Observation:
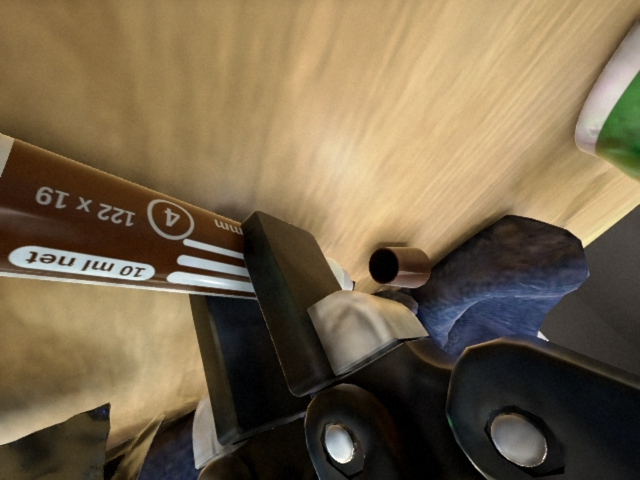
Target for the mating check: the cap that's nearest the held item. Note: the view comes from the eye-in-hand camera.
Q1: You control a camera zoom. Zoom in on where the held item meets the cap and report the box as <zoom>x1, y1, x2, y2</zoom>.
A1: <zoom>320, 220, 450, 350</zoom>
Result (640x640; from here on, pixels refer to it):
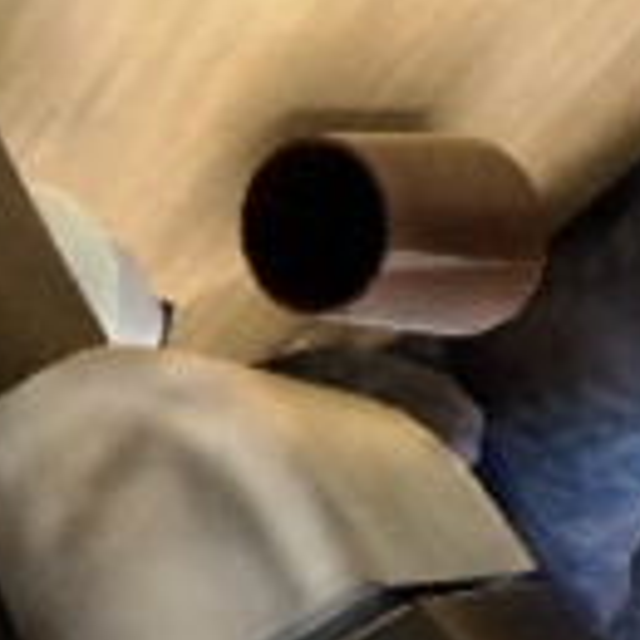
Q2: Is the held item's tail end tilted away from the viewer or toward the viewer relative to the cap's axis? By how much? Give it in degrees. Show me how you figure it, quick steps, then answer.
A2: Leading end at (168, 327)
10 mm back along its center line: (104, 311)
If it were straight, that would be at (83, 329)
The difference has a component of 18.6 px toward the viewer
At about 9.51 px/mm, that's 18.6 / 9.51 = 2.0 mm
Its tail end leans asin(2.0 / 10) = 12° that way, so its leading end points away from the viewer
So: 12° toward
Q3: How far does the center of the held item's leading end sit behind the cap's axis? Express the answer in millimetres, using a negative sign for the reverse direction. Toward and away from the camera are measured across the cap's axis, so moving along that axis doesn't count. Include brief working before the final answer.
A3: Leading end at (168, 327), cap at (310, 225)
Gap along the axis ≈ 10.2 mm
Pushed straight in, it lands at (244, 325)
Its miss has a component of 67.4 px away from the viewer
Scale that way ≈ 9.68 px/mm
Offset = 67.4 / 9.68 = 7.0 mm
So: 7.0
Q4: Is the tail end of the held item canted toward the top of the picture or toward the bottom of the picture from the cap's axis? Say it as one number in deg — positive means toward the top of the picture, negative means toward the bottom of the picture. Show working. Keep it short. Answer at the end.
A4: Leading end at (168, 327)
10 mm back along its center line: (104, 311)
If it were straight, that would be at (83, 329)
The difference has a component of 18.4 px toward the top of the picture
At about 13.25 px/mm, that's 18.4 / 13.25 = 1.4 mm
Its tail end leans asin(1.4 / 10) = 8° that way, so its leading end points toward the bottom of the picture
So: 8
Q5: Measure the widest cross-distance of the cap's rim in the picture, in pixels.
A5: 166
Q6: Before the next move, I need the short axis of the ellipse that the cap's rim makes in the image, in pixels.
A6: 139
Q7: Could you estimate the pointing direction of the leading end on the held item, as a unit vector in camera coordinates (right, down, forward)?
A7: [0.58, 0.25, 0.77]
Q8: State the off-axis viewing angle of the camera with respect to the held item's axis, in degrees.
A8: 30
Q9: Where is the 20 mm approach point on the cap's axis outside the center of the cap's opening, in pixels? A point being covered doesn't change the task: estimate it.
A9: (153, 216)
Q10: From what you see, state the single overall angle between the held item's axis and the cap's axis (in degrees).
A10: 14
